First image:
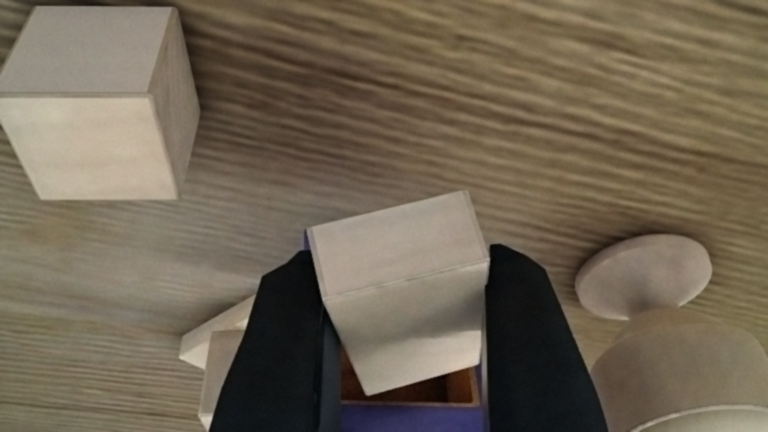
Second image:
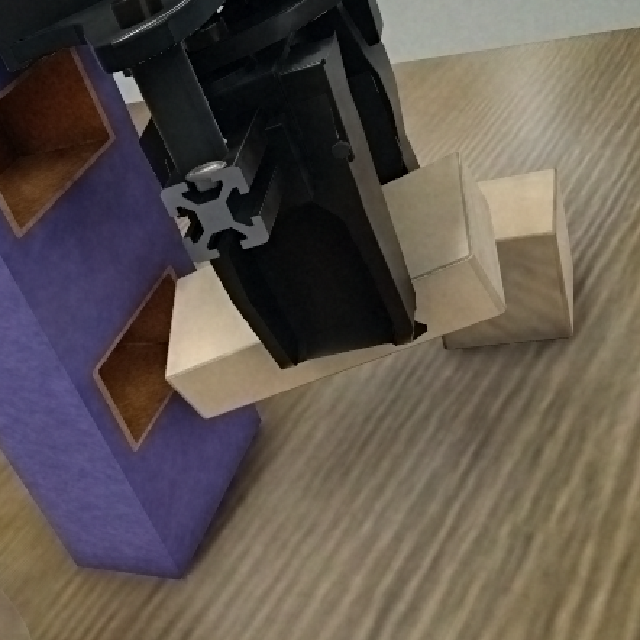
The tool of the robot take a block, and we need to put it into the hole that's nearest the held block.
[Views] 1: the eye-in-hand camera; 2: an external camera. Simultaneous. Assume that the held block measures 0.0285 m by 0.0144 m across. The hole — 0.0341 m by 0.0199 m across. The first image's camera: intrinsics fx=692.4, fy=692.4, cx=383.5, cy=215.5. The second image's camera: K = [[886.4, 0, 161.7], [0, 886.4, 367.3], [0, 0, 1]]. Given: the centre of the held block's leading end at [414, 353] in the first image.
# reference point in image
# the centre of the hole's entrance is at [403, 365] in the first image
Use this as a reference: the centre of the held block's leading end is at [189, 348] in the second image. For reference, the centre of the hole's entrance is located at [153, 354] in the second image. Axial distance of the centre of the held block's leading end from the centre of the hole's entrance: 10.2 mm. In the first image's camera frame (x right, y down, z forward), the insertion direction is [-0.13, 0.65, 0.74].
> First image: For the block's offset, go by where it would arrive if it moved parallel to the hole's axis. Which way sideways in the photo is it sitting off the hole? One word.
right

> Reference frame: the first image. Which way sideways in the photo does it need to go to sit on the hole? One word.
left

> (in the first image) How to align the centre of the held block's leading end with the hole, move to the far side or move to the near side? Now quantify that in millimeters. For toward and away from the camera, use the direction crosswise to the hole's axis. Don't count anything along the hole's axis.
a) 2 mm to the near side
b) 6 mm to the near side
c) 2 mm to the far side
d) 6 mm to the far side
c

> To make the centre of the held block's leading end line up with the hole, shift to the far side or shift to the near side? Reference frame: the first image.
Far side

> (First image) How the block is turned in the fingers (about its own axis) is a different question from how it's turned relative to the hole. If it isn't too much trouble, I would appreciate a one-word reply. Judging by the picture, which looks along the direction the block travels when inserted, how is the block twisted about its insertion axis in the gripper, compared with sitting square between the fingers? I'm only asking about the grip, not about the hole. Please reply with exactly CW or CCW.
CCW

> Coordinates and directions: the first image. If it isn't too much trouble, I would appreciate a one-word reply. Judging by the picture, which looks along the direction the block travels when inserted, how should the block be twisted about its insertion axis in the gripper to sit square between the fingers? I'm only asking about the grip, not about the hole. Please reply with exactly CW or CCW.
CW

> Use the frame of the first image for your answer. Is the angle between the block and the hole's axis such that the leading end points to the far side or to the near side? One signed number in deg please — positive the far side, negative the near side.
16

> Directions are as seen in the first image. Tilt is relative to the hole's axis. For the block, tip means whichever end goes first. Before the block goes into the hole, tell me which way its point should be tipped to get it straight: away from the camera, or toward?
Toward

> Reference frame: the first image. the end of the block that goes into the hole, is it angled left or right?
right

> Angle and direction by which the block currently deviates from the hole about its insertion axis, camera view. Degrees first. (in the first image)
12° counterclockwise

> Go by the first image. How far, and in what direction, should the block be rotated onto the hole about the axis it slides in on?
12 degrees clockwise

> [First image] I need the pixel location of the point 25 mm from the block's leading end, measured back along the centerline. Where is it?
[408, 317]

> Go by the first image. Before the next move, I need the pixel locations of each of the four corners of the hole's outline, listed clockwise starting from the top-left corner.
[337, 329], [464, 334], [473, 403], [336, 400]

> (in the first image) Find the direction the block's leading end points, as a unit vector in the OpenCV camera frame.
[0.09, 0.48, 0.87]

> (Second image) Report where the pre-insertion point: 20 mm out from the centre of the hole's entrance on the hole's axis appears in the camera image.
[236, 352]

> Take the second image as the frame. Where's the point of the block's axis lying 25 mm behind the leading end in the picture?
[297, 303]

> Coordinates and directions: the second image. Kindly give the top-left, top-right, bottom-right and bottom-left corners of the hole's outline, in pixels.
[169, 270], [201, 341], [137, 445], [97, 371]

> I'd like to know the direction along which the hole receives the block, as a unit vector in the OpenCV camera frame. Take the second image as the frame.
[-0.83, 0.02, 0.56]

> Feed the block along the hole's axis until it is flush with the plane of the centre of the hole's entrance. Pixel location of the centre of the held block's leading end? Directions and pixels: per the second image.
[147, 349]

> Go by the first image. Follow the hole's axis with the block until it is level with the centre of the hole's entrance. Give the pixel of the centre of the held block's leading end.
[407, 373]

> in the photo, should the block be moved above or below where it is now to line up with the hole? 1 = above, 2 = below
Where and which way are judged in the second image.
2
